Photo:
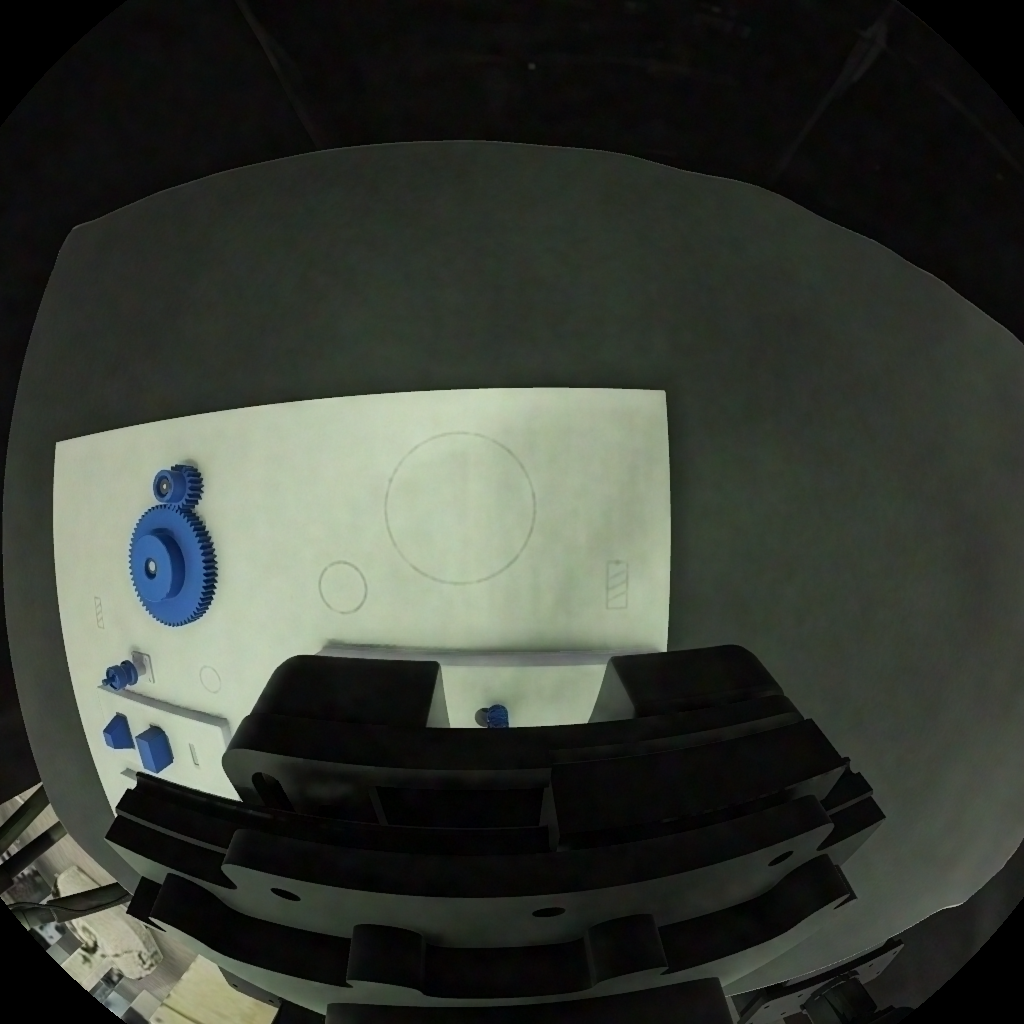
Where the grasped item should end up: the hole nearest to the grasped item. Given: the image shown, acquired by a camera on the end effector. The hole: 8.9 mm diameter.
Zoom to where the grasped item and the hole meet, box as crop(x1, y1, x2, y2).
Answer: crop(470, 630, 570, 730)
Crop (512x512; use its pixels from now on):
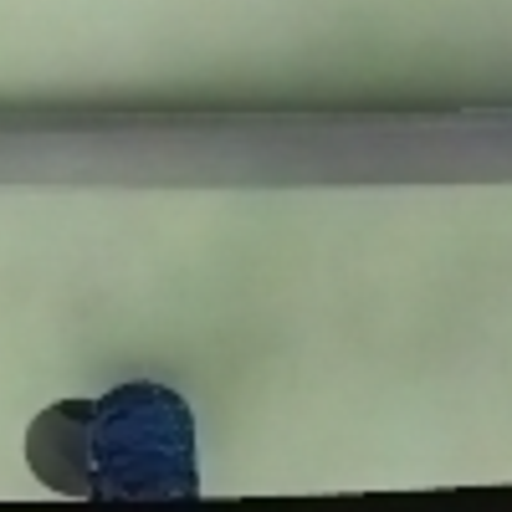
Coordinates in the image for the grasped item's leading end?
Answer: (139, 422)
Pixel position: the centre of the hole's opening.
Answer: (81, 449)
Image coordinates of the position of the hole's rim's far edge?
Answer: (73, 498)
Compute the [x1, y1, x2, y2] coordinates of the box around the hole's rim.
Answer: [24, 400, 138, 498]
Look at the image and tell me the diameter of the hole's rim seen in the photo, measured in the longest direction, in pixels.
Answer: 114 px
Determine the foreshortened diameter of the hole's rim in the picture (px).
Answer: 98 px
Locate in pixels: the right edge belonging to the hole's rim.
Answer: (138, 458)
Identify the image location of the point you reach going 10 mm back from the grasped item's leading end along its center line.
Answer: (142, 489)
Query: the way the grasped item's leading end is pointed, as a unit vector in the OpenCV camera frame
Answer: [-0.05, -0.09, 0.99]
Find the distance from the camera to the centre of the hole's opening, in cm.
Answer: 18.5 cm
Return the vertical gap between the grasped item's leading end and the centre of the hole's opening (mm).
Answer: 2 mm
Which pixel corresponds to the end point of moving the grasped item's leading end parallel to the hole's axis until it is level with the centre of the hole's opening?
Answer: (140, 414)
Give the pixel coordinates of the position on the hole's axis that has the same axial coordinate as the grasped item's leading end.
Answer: (79, 458)
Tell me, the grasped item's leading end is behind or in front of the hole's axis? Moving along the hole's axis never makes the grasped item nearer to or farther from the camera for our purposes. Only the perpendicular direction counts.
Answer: in front
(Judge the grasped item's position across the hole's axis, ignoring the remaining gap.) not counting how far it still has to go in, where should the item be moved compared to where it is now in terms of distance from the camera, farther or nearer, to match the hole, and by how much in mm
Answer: farther, 4 mm
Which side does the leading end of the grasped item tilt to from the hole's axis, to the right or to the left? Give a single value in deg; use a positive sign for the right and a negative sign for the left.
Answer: -5
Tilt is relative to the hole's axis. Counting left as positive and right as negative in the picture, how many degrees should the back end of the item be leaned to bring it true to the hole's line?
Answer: 5°
